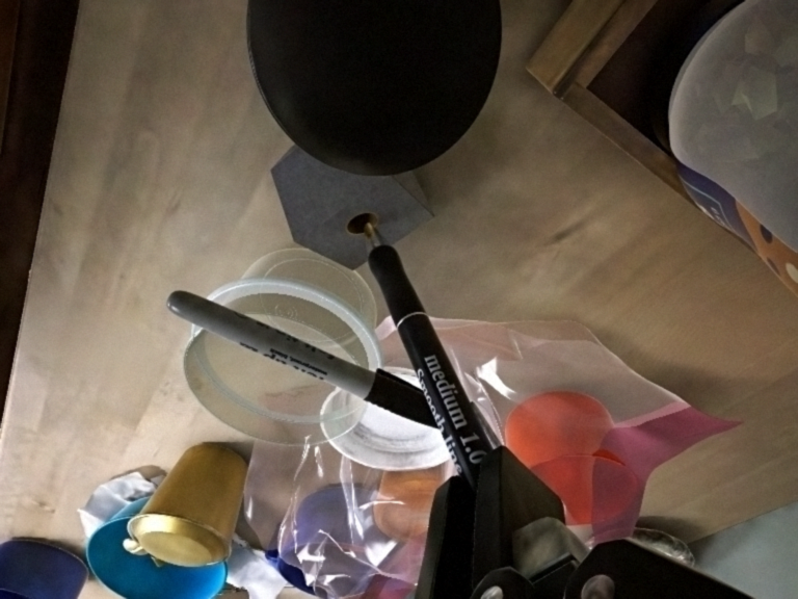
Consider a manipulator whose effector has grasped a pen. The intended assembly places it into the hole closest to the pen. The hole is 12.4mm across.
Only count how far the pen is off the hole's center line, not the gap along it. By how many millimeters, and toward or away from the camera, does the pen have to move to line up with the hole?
1.8 mm toward the camera.
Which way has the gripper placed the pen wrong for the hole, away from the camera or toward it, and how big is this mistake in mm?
Away from the camera, 1.8 mm.
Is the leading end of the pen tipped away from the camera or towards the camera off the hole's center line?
away
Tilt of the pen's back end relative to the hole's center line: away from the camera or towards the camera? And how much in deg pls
14.6 degrees towards
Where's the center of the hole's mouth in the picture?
(362, 223)
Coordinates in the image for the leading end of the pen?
(367, 225)
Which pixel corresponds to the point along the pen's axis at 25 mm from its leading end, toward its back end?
(387, 267)
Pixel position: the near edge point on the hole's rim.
(358, 215)
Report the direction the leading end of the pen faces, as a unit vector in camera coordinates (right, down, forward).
[-0.32, -0.71, 0.62]
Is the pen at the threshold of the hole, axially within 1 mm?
yes
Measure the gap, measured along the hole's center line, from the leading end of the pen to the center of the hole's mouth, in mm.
0.4
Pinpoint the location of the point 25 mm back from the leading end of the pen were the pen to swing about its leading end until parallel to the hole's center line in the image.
(389, 277)
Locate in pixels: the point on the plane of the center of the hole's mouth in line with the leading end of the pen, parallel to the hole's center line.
(367, 224)
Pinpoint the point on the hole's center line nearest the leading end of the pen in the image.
(362, 224)
